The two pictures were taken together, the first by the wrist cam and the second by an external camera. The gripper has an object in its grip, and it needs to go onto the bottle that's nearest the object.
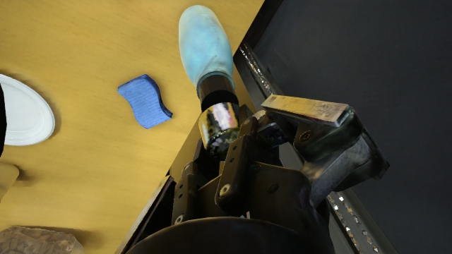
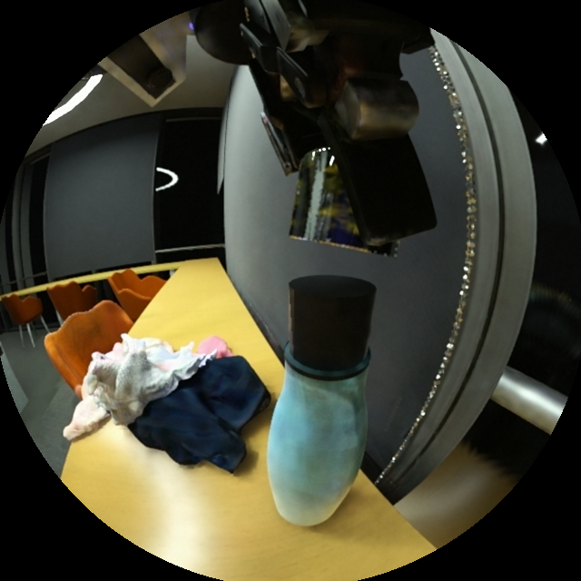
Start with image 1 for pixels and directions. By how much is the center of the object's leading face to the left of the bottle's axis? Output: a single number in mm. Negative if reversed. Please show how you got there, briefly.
Leading end at [221, 120], bottle at [220, 106]
Gap along the axis ≈ 14.1 mm
Pushed straight on, it lands at [219, 110]
Its miss has a component of 2.1 px to the left
Scale that way ≈ 1.13 px/mm
Offset = 2.1 / 1.13 = 1.9 mm
Final answer: 1.9

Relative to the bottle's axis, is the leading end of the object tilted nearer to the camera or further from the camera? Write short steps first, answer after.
If it were straight, the object would be seen about 38° from end-on
It's seen about 47° from end-on
Its tail end leans 47 - 38 = 9° further from the camera, so its leading end points nearer to the camera
Final answer: Nearer

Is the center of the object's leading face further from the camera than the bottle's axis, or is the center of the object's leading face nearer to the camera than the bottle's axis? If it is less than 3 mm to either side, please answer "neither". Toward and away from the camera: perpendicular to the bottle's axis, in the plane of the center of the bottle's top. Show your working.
Image 1: leading end at [221, 120], bottle at [220, 106]
Image 2: leading end at [342, 247], bottle at [332, 283]
Let g be the gap along the axis, d the offset away from image 1's camera, and s the offset to the right in image 1
s ≈ -1.9 mm
In image 1 it looks 11.2 mm out along the axis: 0.57 g + 0.82 d + 0.01 s = 11.2
In image 2 it looks 13.1 mm out along the axis: 0.97 g - 0.06 d + 0.22 s = 13.1
Solving: g = 14.2 mm, d = 3.8 mm
Final answer: Further

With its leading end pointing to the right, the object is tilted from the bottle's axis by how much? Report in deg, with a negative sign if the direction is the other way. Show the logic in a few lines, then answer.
Leading end at [221, 120]
20 mm back along its center line: [227, 137]
If it were straight, that would be at [225, 135]
The difference has a component of 1.8 px to the right
At about 1.29 px/mm, that's 1.8 / 1.29 = 1.4 mm
Its tail end leans asin(1.4 / 20) = 4° that way, so its leading end points to the left
Final answer: -4

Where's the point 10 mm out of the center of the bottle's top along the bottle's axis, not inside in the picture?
[221, 113]

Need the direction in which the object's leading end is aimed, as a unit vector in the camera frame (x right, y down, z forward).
[-0.26, -0.71, 0.66]

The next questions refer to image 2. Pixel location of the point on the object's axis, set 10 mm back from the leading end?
[347, 219]

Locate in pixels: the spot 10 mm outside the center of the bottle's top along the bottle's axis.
[333, 257]

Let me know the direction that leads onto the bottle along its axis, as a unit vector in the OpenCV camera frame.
[0.01, 0.96, 0.27]

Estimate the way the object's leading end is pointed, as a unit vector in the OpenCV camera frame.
[-0.15, 0.95, 0.27]

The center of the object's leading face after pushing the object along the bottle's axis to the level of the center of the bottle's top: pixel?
[341, 285]

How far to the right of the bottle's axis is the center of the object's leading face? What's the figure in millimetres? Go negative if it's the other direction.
3.3

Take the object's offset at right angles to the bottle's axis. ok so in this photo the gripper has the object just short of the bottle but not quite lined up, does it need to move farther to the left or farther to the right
farther to the left

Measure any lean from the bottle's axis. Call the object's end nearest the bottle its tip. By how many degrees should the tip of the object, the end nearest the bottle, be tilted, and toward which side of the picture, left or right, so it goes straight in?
9° to the right
